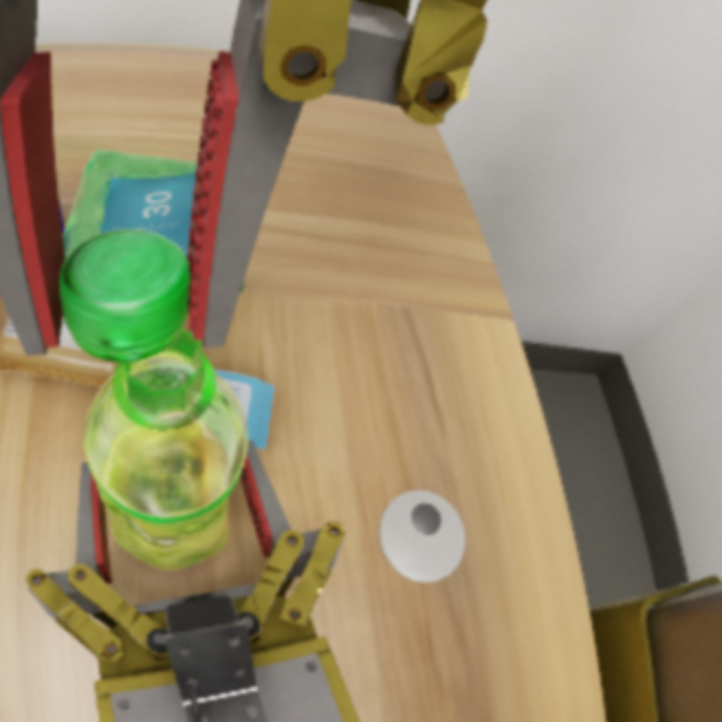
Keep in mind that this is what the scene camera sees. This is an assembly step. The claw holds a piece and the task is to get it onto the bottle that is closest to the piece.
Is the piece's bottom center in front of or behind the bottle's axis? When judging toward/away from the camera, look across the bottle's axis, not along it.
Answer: in front
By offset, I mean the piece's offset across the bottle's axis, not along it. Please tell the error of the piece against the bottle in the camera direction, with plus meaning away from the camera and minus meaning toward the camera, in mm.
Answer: -2.9 mm
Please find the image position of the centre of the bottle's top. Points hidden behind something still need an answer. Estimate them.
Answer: (163, 358)
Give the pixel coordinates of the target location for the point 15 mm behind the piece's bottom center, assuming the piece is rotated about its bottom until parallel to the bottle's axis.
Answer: (123, 278)
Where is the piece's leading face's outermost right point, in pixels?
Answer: (184, 315)
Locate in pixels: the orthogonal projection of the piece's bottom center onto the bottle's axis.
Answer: (163, 306)
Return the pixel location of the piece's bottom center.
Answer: (126, 319)
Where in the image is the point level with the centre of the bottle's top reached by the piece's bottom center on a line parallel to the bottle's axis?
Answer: (132, 369)
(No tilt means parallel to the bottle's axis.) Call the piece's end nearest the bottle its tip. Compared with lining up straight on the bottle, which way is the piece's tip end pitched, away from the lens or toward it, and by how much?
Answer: Toward the lens, 10°
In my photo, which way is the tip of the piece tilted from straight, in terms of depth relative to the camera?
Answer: Toward the camera
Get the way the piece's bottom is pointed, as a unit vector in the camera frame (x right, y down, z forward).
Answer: [-0.26, 0.60, 0.76]
